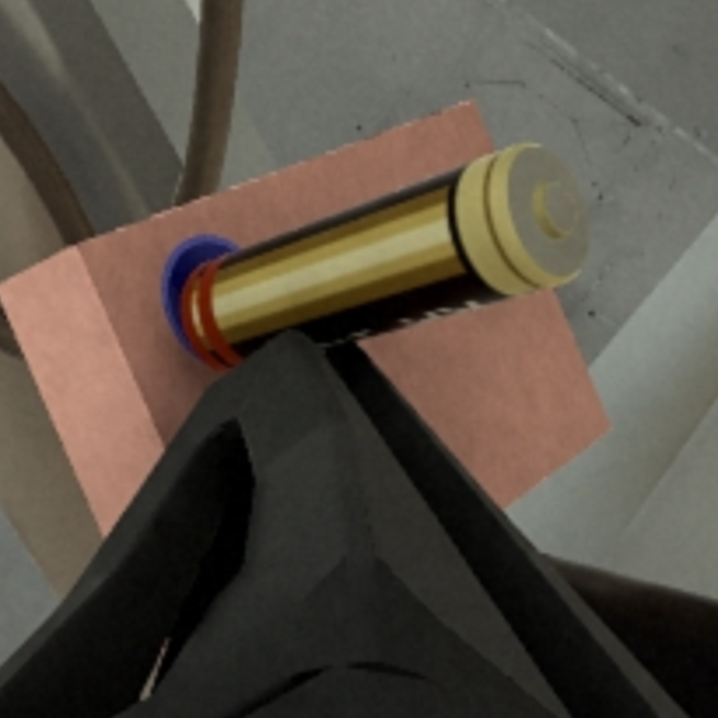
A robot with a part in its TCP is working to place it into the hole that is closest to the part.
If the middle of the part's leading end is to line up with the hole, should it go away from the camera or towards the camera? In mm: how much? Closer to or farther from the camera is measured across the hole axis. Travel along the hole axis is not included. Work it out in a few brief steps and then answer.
Leading end at (221, 318), hole at (218, 301)
Gap along the axis ≈ 3.2 mm
Pushed straight in, it lands at (206, 324)
Its miss has a component of 19.9 px towards the camera
Scale that way ≈ 6.13 px/mm
Offset = 19.9 / 6.13 = 3.2 mm
Answer: 3.2 mm away

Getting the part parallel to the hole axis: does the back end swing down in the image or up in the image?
Up

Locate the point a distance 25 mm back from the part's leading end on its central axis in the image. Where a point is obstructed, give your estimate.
(370, 269)

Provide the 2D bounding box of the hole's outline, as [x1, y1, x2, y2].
[168, 243, 265, 360]

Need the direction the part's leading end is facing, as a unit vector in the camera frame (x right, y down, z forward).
[-0.67, 0.22, 0.71]

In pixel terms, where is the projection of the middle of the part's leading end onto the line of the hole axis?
(233, 294)

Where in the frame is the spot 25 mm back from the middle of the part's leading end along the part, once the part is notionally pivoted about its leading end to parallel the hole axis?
(362, 263)
